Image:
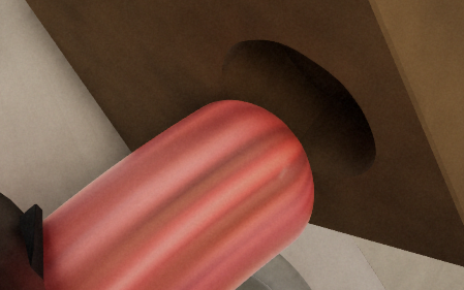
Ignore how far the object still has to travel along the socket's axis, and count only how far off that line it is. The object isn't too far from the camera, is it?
Yes, it is.

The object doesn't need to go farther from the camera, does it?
No, it doesn't.

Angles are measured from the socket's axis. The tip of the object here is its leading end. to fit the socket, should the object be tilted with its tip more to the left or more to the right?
left

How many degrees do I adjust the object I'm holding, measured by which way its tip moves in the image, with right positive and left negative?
-4°

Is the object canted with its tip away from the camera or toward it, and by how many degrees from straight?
Tip toward the camera, 12°

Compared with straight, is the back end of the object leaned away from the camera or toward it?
Away from the camera

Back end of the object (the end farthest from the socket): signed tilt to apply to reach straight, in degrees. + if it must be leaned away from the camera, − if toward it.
-12°
